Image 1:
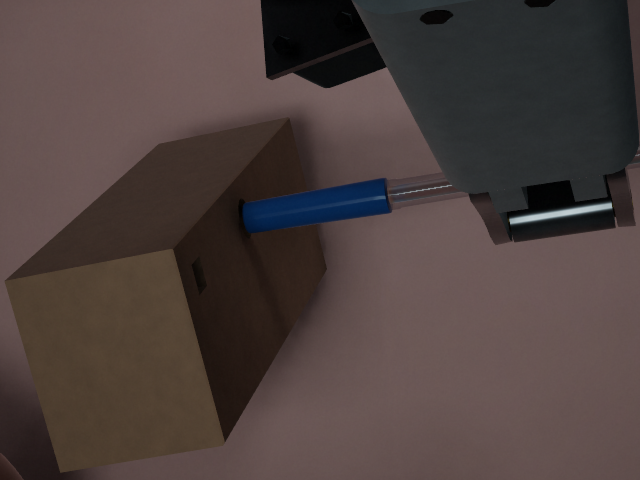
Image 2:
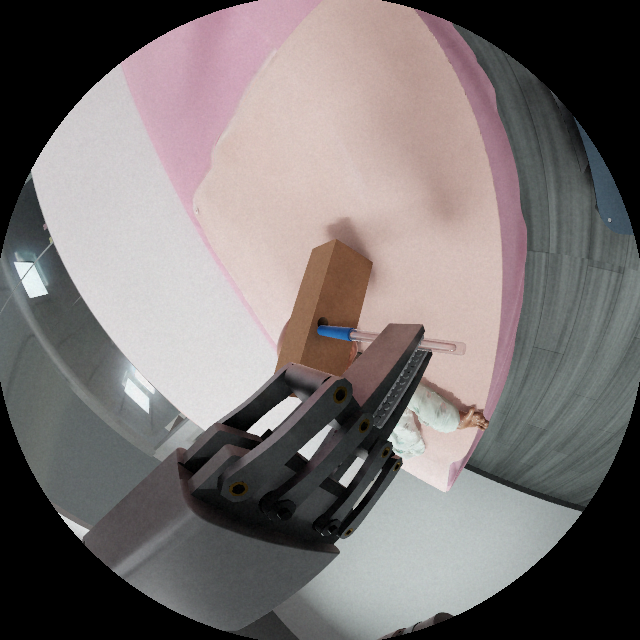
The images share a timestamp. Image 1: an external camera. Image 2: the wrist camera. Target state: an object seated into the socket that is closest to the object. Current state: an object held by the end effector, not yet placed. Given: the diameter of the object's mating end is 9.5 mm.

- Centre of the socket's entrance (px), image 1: (245,218)
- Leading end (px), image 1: (245,218)
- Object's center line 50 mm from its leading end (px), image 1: (421,189)
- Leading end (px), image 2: (320,330)
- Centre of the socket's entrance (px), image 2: (322,323)
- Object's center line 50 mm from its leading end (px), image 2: (361,335)
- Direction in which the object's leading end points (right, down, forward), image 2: [-0.56, -0.04, 0.83]
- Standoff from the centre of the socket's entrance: 2.1 mm
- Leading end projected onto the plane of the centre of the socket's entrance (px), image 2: (319,329)
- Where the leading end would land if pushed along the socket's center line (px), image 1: (238,219)
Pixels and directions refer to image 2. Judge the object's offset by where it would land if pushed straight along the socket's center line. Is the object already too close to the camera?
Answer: Yes
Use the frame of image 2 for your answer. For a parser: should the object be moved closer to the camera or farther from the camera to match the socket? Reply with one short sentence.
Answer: It should be moved farther from the camera.
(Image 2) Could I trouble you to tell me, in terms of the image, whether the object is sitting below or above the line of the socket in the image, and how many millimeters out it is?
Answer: Below, 6.1 mm
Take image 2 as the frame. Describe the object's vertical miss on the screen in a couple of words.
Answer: Too far down
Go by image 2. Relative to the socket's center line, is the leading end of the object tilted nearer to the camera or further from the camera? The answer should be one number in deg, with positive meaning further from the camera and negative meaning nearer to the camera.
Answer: -2
